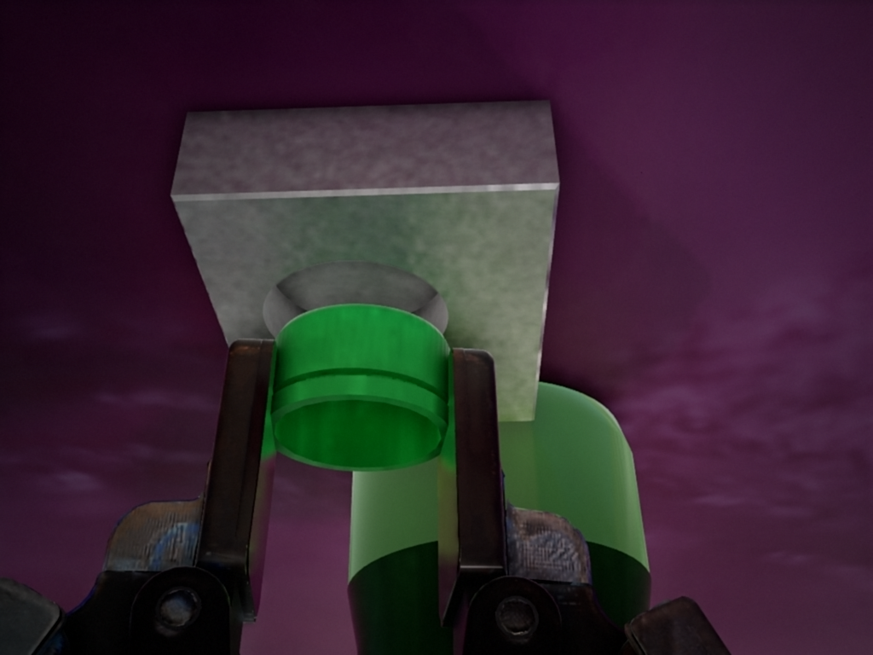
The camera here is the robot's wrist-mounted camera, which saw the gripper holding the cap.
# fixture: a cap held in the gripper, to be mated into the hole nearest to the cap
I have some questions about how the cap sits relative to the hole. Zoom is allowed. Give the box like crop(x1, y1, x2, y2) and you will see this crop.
crop(160, 210, 490, 540)
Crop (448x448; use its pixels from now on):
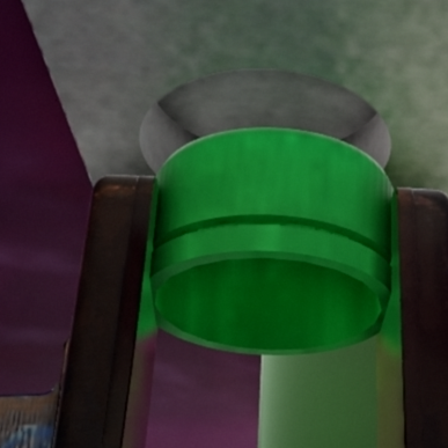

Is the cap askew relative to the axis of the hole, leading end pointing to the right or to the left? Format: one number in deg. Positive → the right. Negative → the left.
+1

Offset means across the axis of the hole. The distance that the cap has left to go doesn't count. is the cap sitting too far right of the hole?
yes

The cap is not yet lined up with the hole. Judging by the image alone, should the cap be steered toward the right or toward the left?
Toward the left

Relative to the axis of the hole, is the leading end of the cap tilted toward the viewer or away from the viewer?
Toward

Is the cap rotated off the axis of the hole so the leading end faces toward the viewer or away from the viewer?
Toward

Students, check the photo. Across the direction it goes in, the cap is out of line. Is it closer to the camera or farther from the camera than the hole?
Farther

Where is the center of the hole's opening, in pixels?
[265, 147]

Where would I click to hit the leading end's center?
[275, 183]

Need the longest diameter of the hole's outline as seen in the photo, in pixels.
251

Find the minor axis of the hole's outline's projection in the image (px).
145

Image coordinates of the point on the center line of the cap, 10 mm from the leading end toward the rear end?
[271, 257]

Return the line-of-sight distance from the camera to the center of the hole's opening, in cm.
15.4 cm

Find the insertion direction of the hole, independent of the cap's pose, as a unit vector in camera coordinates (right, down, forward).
[-0.01, -0.82, 0.57]

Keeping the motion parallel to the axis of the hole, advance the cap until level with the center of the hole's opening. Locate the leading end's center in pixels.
[275, 166]

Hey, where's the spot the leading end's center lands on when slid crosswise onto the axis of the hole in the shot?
[265, 164]
